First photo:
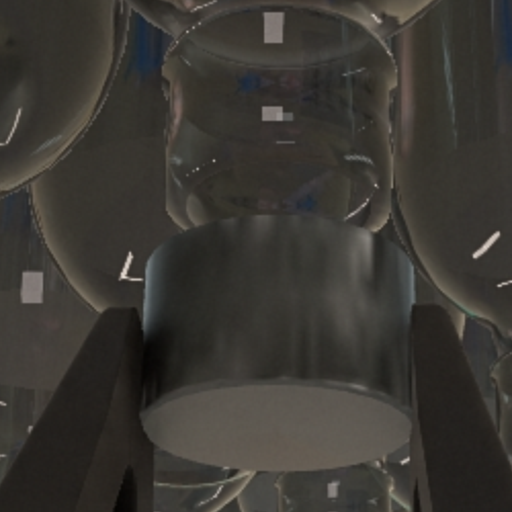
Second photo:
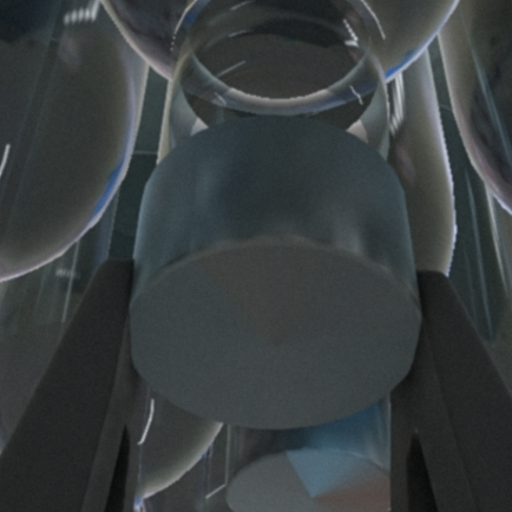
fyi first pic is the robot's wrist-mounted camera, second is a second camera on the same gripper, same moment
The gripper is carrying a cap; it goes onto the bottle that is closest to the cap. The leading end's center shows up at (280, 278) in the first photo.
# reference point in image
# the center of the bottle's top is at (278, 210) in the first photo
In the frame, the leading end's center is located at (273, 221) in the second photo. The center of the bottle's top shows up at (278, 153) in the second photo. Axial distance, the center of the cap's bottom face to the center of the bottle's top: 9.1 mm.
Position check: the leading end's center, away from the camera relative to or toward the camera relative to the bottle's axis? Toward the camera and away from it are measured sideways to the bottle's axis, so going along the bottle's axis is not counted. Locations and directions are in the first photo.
Toward

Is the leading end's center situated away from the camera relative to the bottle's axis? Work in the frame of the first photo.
No

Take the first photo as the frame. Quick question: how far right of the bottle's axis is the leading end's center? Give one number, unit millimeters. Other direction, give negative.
0

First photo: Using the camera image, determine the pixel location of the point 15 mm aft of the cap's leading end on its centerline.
(278, 413)

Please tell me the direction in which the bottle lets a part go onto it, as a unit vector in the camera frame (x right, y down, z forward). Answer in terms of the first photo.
[0.00, -0.93, 0.38]

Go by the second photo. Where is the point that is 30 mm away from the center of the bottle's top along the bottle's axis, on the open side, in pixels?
(277, 371)

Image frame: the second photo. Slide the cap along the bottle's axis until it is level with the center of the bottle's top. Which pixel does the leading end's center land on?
(274, 165)

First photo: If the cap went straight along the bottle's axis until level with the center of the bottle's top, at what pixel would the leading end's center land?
(280, 202)

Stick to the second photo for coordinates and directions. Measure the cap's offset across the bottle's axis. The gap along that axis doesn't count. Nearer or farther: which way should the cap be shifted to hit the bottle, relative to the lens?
Nearer

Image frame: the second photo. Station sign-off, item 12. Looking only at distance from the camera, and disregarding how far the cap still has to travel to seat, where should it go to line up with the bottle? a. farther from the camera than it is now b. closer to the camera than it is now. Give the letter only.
b
